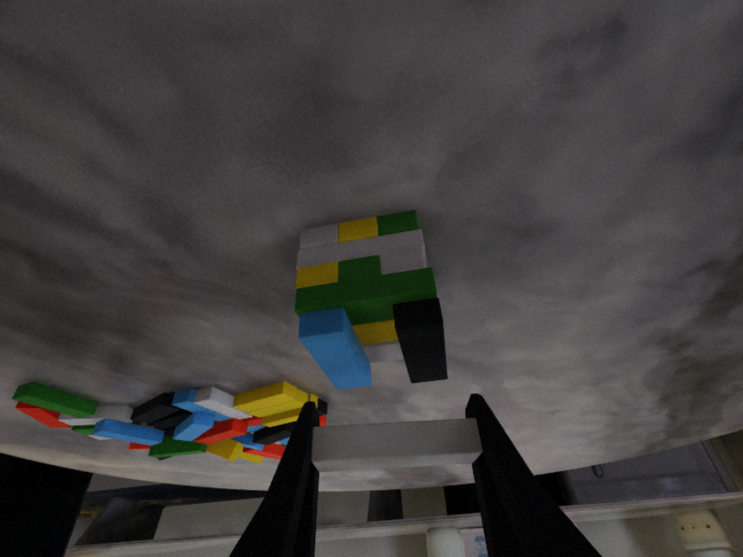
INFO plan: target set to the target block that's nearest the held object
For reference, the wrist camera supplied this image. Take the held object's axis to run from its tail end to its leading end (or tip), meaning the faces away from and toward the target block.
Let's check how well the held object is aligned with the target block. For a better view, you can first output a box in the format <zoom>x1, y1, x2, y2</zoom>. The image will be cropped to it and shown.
<zoom>230, 230, 480, 480</zoom>
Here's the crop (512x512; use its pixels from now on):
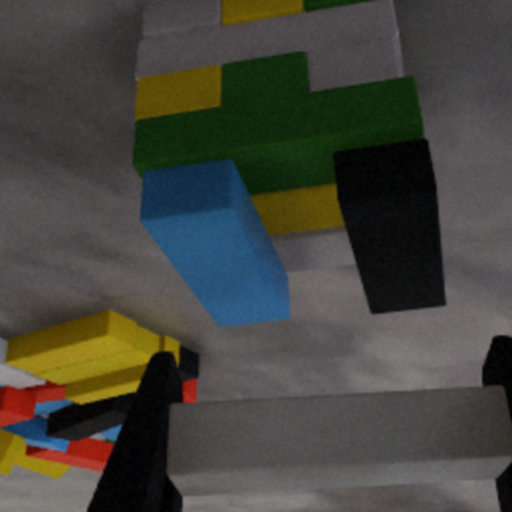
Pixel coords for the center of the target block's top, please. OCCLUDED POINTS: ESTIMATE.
(304, 212)
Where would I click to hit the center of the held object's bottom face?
(335, 408)
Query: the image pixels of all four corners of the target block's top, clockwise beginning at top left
(250, 197), (343, 184), (354, 226), (268, 237)
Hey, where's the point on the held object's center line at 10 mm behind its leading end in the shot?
(341, 476)
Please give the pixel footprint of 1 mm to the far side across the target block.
2.5
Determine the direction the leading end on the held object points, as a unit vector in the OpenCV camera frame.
[-0.05, -0.80, 0.60]
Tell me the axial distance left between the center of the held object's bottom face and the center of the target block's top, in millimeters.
38
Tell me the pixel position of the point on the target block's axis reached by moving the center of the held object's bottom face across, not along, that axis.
(317, 417)
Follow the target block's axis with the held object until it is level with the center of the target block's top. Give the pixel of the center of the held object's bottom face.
(319, 199)
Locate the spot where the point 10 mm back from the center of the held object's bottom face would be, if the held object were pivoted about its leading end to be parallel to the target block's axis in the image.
(341, 476)
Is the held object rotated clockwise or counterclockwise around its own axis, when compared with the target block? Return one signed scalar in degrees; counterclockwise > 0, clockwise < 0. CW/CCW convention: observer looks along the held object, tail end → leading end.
-9.2
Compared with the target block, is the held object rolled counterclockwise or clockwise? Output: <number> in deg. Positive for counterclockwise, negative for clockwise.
-9.2
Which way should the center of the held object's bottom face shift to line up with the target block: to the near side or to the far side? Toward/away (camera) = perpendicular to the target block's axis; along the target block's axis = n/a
far side
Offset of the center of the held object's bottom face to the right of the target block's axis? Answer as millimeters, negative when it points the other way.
3
